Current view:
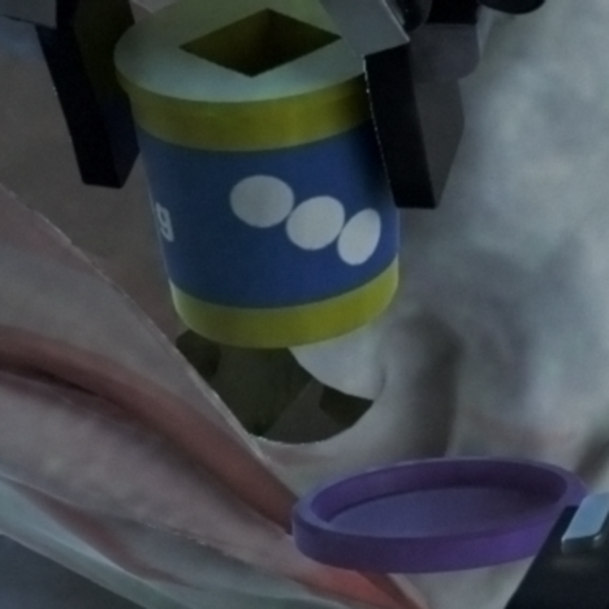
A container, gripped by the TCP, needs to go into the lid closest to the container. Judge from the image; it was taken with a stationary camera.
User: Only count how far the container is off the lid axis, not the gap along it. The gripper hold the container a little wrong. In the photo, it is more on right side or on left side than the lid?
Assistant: Left side
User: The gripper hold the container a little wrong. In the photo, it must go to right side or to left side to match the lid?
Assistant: Right side
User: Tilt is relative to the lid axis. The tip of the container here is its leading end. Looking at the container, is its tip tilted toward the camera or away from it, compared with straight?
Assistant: away
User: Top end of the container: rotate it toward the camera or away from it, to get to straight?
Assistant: Away
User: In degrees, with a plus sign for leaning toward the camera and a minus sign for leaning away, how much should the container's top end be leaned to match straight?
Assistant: -15°
